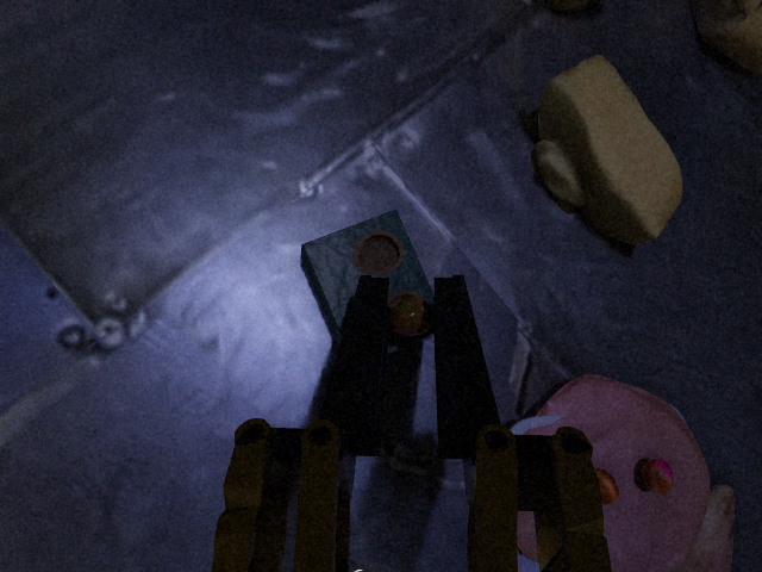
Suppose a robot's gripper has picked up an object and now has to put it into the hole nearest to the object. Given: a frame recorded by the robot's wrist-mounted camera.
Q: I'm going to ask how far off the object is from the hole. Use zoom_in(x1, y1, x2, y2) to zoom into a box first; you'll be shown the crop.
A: zoom_in(320, 280, 440, 400)
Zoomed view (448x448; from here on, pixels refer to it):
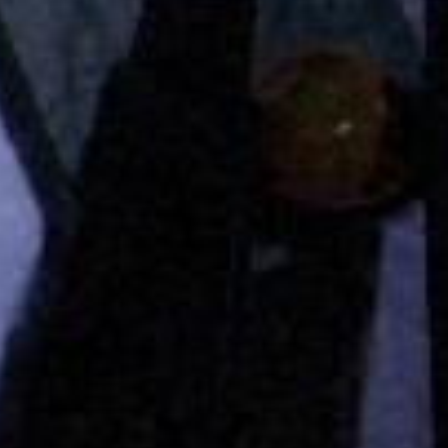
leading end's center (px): (335, 143)
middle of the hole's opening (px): (314, 125)
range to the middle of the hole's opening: 21.0 cm
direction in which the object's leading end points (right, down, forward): [-0.18, 0.36, 0.91]
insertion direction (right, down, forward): [-0.21, 0.14, 0.97]
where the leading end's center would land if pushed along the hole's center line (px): (282, 156)
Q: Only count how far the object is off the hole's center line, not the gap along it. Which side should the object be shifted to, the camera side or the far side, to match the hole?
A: The far side, 5.5 mm.
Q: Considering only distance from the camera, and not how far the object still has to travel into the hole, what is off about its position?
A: It is too close to the camera
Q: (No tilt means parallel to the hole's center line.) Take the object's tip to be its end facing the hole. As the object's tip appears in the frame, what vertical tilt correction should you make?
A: Tip tilted up
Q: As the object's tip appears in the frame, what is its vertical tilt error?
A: Tip tilted down
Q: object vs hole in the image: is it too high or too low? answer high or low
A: low
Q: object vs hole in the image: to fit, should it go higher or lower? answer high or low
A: high
